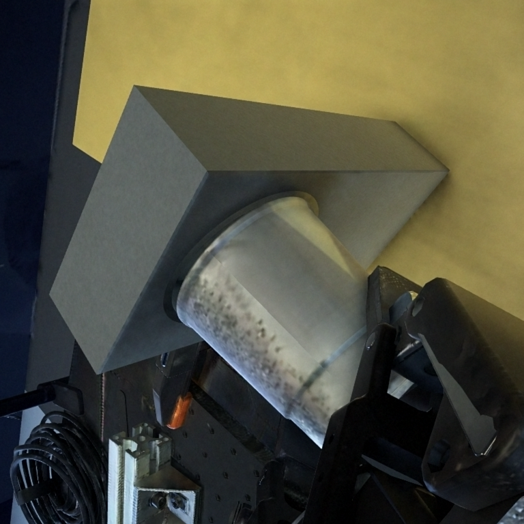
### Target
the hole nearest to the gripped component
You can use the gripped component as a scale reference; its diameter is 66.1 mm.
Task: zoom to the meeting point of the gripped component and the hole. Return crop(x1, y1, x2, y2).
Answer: crop(40, 140, 350, 450)
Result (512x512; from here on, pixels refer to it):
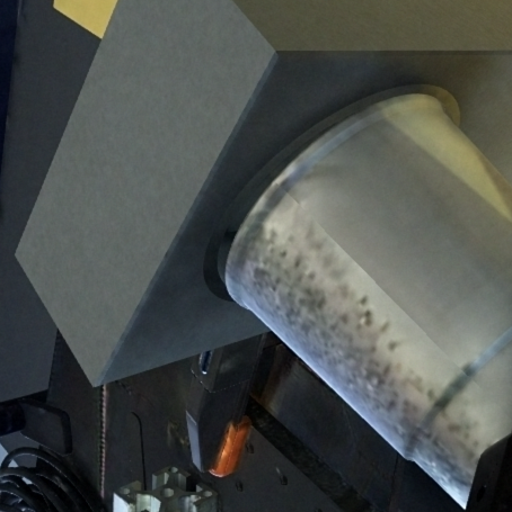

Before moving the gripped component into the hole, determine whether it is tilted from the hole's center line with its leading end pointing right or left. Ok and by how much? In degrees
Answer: Left, 4.1°

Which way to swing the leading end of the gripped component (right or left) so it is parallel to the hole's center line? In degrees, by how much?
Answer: Right, 4.1°

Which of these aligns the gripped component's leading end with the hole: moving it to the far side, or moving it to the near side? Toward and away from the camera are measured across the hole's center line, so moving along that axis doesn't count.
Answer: Far side

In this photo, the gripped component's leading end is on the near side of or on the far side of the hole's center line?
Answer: Near side

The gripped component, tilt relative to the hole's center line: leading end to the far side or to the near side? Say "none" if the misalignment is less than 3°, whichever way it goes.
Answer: none
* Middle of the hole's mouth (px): x=338, y=200
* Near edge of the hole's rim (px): x=296, y=148
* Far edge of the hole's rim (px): x=370, y=239
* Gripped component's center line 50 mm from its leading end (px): x=493, y=362
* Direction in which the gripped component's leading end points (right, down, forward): [-0.64, -0.66, 0.39]
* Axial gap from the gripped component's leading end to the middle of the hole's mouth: 5.0 mm
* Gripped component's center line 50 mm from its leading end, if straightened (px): x=480, y=373
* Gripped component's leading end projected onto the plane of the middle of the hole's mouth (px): x=329, y=188
